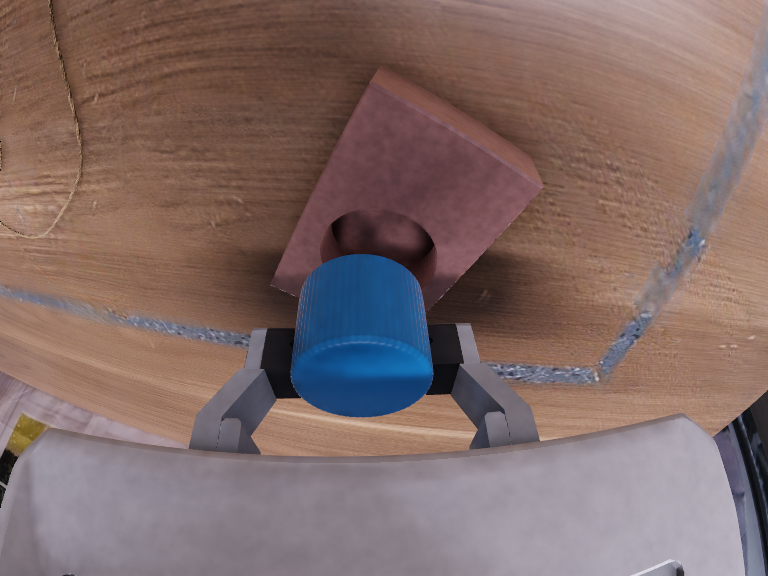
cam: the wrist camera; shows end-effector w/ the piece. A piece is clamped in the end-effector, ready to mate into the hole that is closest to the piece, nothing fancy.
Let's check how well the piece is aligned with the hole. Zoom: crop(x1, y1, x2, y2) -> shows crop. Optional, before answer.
crop(210, 80, 500, 370)
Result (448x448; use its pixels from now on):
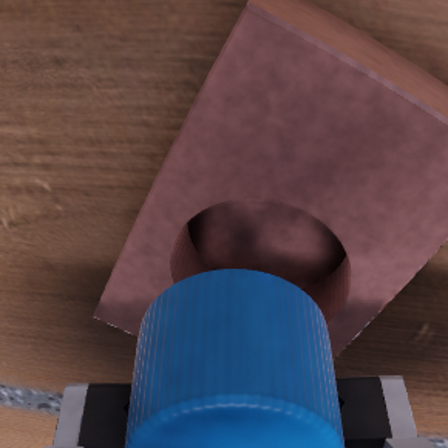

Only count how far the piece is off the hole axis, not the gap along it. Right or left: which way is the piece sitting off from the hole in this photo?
left

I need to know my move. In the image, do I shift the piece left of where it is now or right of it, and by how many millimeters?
Right of it, 2.7 mm

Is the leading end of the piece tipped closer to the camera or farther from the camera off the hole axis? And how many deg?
farther, 3°

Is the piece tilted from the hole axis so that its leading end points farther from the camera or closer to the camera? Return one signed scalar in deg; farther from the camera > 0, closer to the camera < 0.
3

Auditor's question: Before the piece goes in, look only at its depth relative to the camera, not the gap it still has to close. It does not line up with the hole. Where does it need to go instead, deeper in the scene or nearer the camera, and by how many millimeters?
Deeper in the scene, 1.8 mm

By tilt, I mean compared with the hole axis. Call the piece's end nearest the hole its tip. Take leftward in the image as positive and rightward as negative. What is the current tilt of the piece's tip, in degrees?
9°

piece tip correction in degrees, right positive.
9

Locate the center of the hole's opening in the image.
(259, 275)

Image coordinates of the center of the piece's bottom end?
(233, 343)

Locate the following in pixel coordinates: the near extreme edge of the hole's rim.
(276, 200)

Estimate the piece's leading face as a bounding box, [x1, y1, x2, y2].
[139, 268, 327, 403]

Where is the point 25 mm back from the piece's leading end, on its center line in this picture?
(234, 435)

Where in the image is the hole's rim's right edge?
(348, 294)

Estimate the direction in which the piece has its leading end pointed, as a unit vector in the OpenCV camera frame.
[-0.05, -0.68, 0.73]

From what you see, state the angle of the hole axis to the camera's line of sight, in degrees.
41°

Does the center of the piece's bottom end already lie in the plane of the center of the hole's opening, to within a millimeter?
no

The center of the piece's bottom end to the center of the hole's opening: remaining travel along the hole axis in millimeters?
26.3 mm

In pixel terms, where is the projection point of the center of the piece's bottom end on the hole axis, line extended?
(244, 351)

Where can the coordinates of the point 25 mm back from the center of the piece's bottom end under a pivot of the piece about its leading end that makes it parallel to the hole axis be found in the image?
(213, 436)
